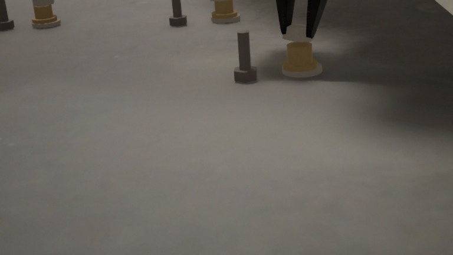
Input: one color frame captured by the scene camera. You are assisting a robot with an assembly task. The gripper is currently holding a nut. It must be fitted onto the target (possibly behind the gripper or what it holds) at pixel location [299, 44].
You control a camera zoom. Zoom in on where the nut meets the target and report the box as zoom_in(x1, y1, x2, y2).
zoom_in(240, 0, 340, 100)
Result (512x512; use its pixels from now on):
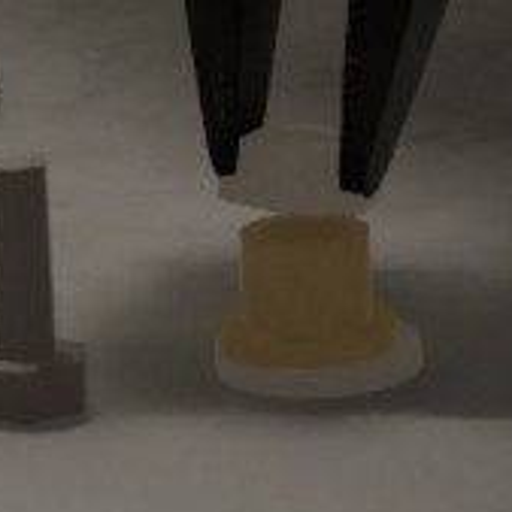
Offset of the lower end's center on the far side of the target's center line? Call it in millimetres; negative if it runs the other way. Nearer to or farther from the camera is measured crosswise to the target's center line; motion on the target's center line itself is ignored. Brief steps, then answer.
Lower end at (299, 201), target at (304, 229)
Gap along the axis ≈ 2.1 mm
Pushed straight on, it lands at (300, 228)
Its miss has a component of 1.1 px away from the camera
Scale that way ≈ 3.44 px/mm
Offset = 1.1 / 3.44 = 0.3 mm
Answer: 0.3
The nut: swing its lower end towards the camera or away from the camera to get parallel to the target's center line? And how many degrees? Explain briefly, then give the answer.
If it were straight, the nut would be seen about 75° from end-on
It's seen about 81° from end-on
Its top leans 81 - 75 = 6° away from the camera, so its lower end points towards the camera
Answer: Away, 6 deg
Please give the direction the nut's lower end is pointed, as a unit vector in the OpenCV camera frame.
[-0.05, 0.96, 0.29]
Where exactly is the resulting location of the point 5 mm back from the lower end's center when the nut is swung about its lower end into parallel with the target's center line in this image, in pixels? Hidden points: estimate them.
(297, 137)
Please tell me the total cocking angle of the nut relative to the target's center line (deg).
8 deg
